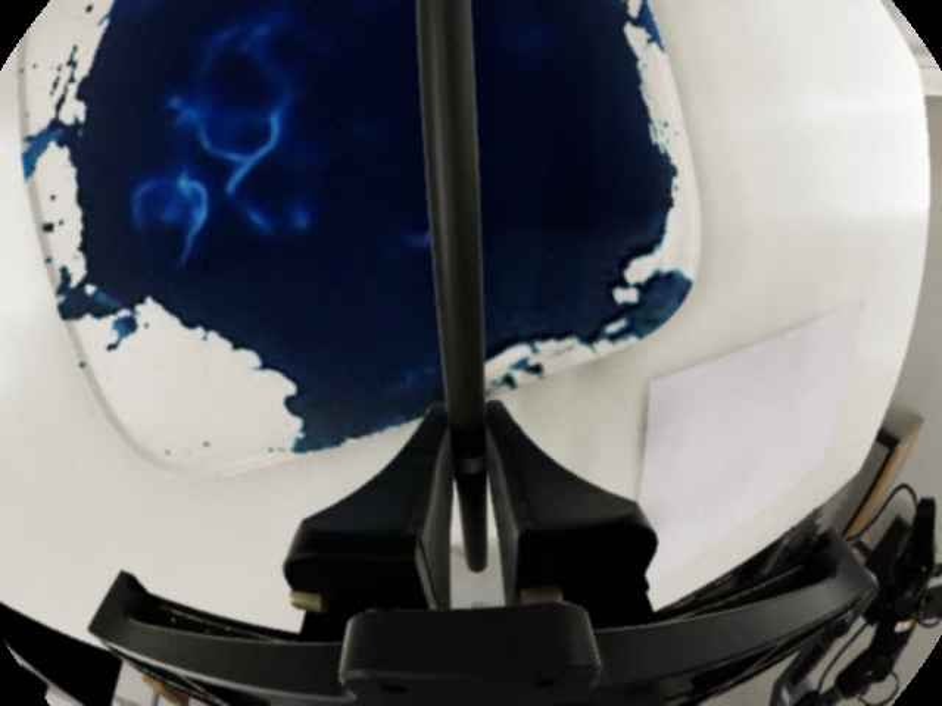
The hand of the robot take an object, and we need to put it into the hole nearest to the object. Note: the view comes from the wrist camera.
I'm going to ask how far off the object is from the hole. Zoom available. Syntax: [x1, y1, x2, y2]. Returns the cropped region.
[410, 500, 560, 650]
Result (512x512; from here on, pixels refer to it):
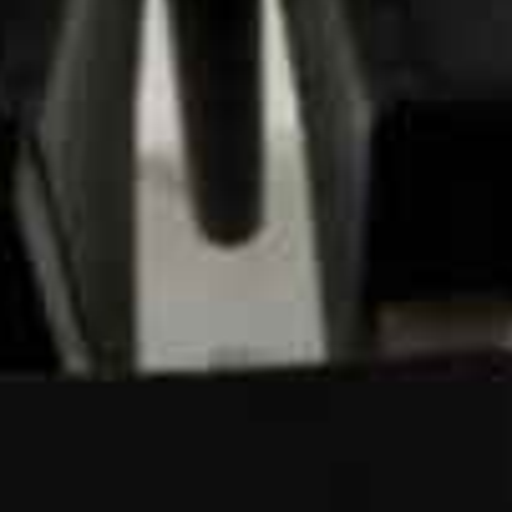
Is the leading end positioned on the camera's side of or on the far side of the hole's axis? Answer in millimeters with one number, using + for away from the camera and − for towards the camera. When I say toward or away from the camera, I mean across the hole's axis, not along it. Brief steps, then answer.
Leading end at [230, 234], hole at [241, 384]
Gap along the axis ≈ 32.7 mm
Pushed straight in, it lands at [236, 369]
Its miss has a component of 15.6 px away from the camera
Scale that way ≈ 6.23 px/mm
Offset = 15.6 / 6.23 = 2.5 mm
So: 2.5
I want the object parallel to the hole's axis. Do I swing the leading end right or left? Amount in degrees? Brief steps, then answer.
Leading end at [230, 234]
30 mm back along its center line: [218, 67]
If it were straight, that would be at [222, 63]
The difference has a component of 4.1 px left
At about 10.31 px/mm, that's 4.1 / 10.31 = 0.4 mm
Its tail end leans asin(0.4 / 30) = 1° that way, so its leading end points right
So: 1° left
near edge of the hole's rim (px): [243, 424]
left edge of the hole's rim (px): [192, 386]
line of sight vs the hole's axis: 29°
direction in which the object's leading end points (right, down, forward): [0.05, 0.92, 0.39]
